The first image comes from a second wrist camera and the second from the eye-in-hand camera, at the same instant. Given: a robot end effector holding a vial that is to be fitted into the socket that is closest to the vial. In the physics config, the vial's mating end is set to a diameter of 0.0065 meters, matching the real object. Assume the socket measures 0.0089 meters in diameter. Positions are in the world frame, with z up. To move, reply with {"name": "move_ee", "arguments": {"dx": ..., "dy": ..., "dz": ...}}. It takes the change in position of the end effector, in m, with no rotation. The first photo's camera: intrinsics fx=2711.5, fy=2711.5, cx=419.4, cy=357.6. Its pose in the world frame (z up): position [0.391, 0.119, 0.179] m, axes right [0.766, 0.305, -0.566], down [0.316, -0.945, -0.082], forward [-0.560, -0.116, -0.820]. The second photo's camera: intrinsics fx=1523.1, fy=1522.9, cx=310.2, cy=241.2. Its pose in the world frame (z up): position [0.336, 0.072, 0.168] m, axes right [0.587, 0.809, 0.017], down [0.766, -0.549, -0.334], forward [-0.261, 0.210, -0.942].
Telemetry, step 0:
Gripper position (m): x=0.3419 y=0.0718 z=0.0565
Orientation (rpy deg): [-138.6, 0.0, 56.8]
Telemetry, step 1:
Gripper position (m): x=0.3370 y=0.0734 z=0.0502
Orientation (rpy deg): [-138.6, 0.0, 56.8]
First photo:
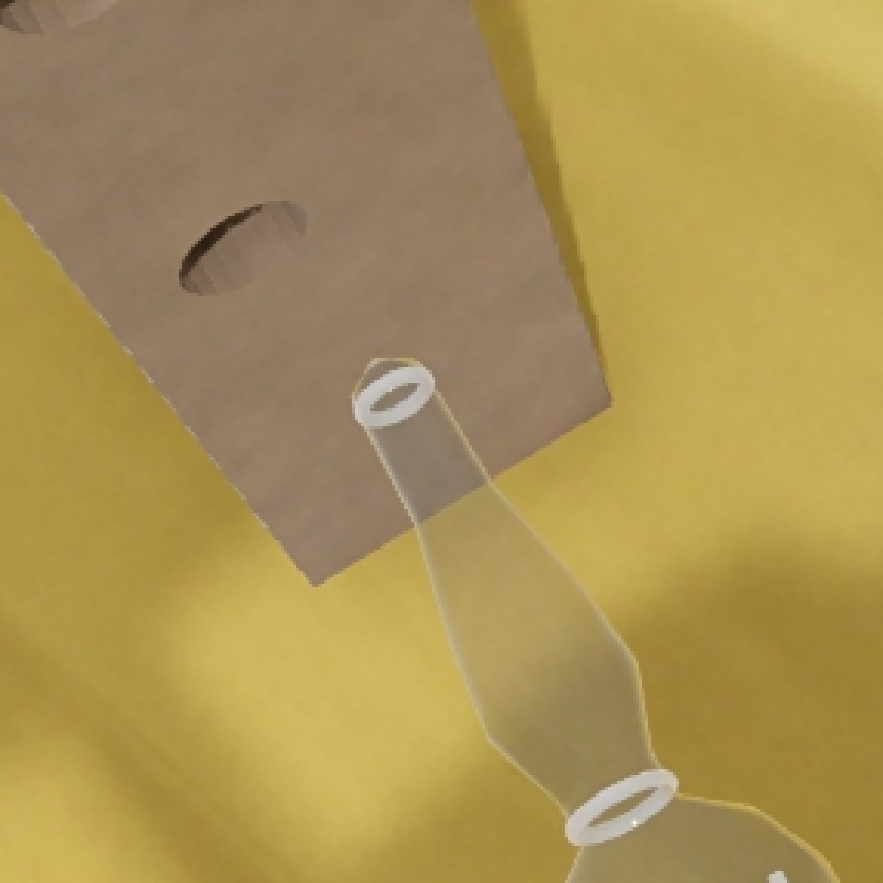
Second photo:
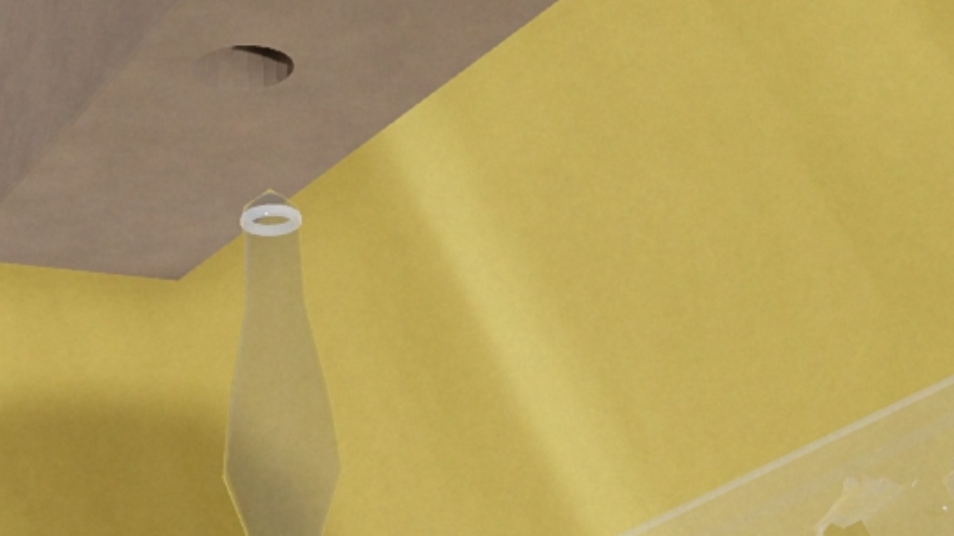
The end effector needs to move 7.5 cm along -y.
{"name": "move_ee", "arguments": {"dx": 0.0000, "dy": -0.0750, "dz": 0.0000}}
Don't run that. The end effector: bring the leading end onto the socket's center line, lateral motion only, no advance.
{"name": "move_ee", "arguments": {"dx": -0.0009, "dy": -0.0015, "dz": 0.0036}}
